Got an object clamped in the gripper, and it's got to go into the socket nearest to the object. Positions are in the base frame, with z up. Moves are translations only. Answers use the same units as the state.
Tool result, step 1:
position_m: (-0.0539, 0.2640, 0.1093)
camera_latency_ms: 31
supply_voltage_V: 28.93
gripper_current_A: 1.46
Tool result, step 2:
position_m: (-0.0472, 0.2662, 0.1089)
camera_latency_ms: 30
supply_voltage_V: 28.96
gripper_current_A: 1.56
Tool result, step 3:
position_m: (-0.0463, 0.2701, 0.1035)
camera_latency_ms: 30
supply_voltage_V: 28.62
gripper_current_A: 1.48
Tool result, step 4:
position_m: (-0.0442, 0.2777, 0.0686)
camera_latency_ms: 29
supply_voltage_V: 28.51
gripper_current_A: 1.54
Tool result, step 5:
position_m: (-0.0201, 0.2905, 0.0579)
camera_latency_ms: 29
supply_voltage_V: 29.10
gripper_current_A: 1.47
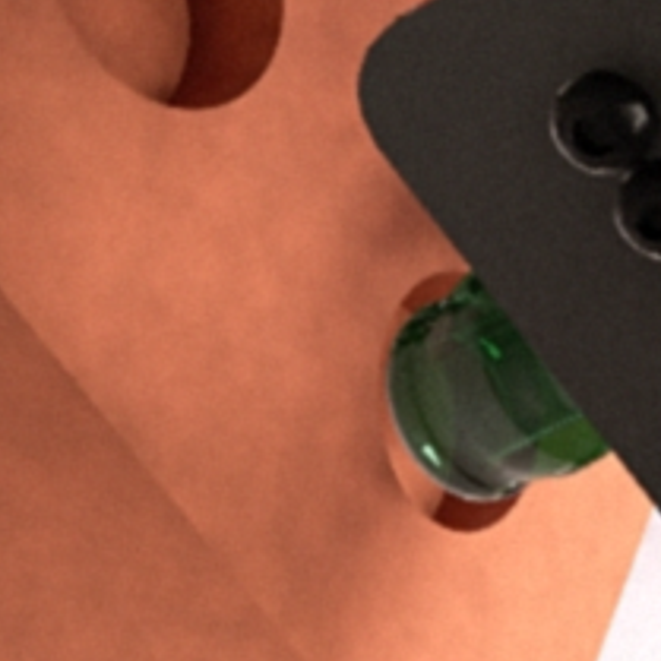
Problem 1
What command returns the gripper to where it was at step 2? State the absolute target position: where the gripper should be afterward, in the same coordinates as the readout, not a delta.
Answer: (-0.0472, 0.2662, 0.1089)
